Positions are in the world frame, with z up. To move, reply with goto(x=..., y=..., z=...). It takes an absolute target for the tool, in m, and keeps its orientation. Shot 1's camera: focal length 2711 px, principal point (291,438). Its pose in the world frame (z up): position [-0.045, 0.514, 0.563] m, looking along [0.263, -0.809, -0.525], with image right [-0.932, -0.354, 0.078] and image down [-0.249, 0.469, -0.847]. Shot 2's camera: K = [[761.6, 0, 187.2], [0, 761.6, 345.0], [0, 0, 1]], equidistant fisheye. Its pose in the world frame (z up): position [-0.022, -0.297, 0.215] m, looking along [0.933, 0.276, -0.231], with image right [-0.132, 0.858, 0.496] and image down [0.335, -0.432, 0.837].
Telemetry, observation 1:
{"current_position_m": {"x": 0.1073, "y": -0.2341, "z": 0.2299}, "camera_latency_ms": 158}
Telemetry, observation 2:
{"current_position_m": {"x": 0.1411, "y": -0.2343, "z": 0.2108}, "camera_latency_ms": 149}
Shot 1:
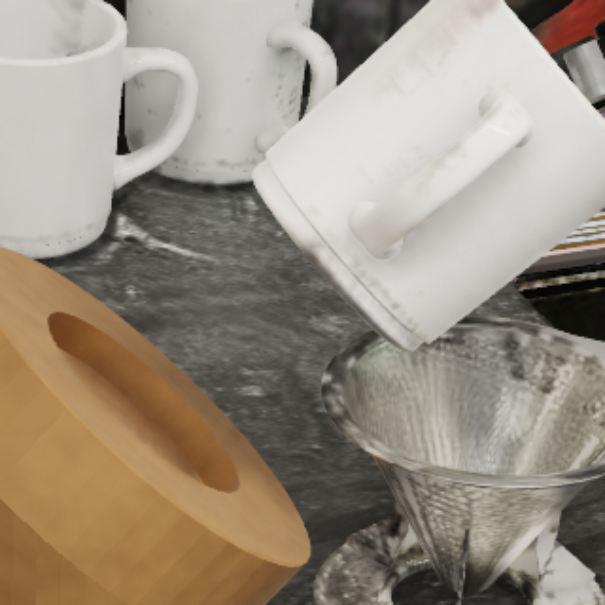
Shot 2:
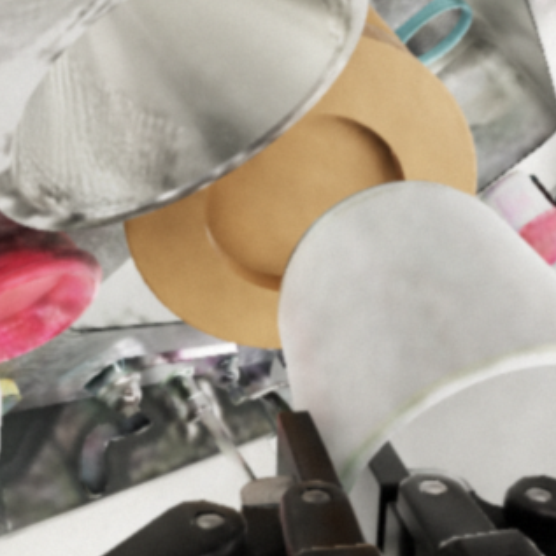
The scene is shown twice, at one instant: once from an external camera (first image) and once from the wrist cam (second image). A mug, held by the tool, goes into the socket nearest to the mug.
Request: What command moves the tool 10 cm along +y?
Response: goto(x=0.1411, y=-0.1343, z=0.2108)

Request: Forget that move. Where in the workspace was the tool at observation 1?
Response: {"x": 0.1073, "y": -0.2341, "z": 0.2299}
